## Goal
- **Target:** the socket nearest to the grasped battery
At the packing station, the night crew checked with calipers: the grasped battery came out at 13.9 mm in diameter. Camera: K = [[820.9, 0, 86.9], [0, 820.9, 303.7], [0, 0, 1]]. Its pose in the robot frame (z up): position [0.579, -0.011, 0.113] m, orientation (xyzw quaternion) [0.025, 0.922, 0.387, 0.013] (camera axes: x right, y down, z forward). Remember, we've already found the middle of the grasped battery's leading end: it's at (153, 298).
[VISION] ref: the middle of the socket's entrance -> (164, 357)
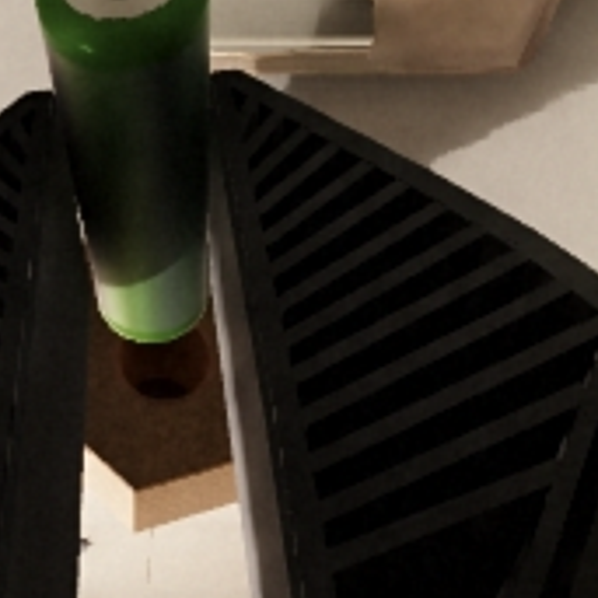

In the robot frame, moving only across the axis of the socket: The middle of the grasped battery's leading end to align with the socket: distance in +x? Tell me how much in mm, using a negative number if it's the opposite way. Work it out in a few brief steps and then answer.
Move right ≈ 2.1 mm, along [-0.99, 0.03, 0.10]
Move away from the camera ≈ 5.5 mm, along [-0.11, -0.32, -0.94]
x: 2.1 × -0.99 + 5.5 × -0.11 = -2.7 mm
=> -2.7
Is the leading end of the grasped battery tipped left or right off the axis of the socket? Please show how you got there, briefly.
Leading end at (153, 298)
30 mm back along its center line: (137, 141)
If it were straight, that would be at (158, 162)
The difference has a component of 22.8 px left
At about 10.3 px/mm, that's 22.8 / 10.3 = 2.2 mm
Its back end leans asin(2.2 / 30) = 4° that way, so its leading end points right
=> Right
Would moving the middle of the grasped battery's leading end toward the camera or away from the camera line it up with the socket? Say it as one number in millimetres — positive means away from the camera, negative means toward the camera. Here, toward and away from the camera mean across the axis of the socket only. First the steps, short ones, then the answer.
Leading end at (153, 298), socket at (164, 357)
Gap along the axis ≈ 33.7 mm
Pushed straight in, it lands at (149, 387)
Its miss has a component of 30.8 px toward the camera
Scale that way ≈ 5.59 px/mm
Offset = 30.8 / 5.59 = 5.5 mm
=> 5.5
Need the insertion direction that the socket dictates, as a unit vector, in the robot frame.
[0.00, 0.95, -0.32]
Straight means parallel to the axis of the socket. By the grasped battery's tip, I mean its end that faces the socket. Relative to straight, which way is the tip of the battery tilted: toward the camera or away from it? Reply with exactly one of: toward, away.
toward
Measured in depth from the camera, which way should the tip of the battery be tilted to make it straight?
Away from the camera
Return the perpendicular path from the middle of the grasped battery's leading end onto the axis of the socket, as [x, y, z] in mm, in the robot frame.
[-2.7, -1.7, -5.0]
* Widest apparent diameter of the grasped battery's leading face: 108 px
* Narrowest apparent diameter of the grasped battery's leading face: 92 px
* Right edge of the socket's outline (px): (209, 360)
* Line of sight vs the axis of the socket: 22 degrees
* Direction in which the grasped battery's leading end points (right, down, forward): [0.12, 0.51, 0.85]
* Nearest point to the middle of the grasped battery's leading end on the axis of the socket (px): (171, 261)
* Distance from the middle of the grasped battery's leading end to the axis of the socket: 5.9 mm
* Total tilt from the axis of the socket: 6 degrees
